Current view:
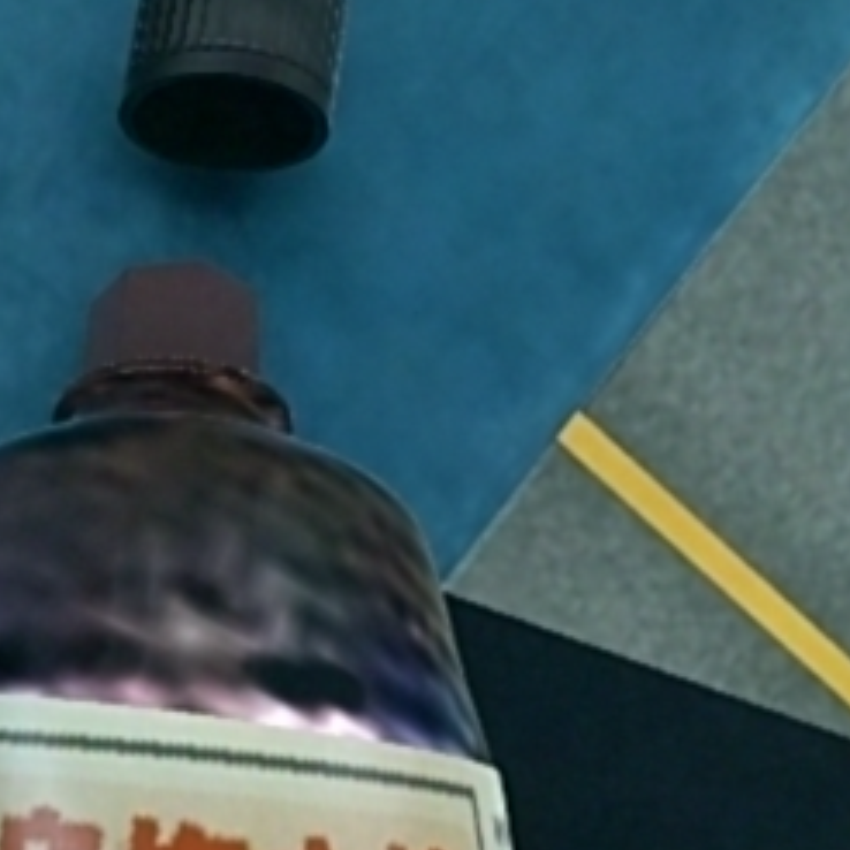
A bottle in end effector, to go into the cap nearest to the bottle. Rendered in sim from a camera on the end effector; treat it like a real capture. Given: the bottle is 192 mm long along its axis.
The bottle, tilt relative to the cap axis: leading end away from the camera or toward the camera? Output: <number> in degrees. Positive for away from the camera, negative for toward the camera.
27
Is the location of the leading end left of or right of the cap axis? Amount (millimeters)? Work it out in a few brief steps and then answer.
Leading end at (174, 319), cap at (221, 129)
Gap along the axis ≈ 29.1 mm
Pushed straight in, it lands at (204, 121)
Its miss has a component of 17.6 px left
Scale that way ≈ 6.89 px/mm
Offset = 17.6 / 6.89 = 2.6 mm
=> left, 2.6 mm
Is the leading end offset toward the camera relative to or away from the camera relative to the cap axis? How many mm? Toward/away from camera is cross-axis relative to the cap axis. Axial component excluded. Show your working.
Leading end at (174, 319), cap at (221, 129)
Gap along the axis ≈ 29.1 mm
Pushed straight in, it lands at (204, 121)
Its miss has a component of 6.1 px toward the camera
Scale that way ≈ 3.41 px/mm
Offset = 6.1 / 3.41 = 1.8 mm
=> toward, 1.8 mm
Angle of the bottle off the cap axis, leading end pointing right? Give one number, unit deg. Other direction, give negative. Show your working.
Leading end at (174, 319)
50 mm back along its center line: (161, 672)
If it were straight, that would be at (123, 660)
The difference has a component of 36.7 px right
At about 7.82 px/mm, that's 36.7 / 7.82 = 4.7 mm
Its back end leans asin(4.7 / 50) = 5° that way, so its leading end points left
=> -5
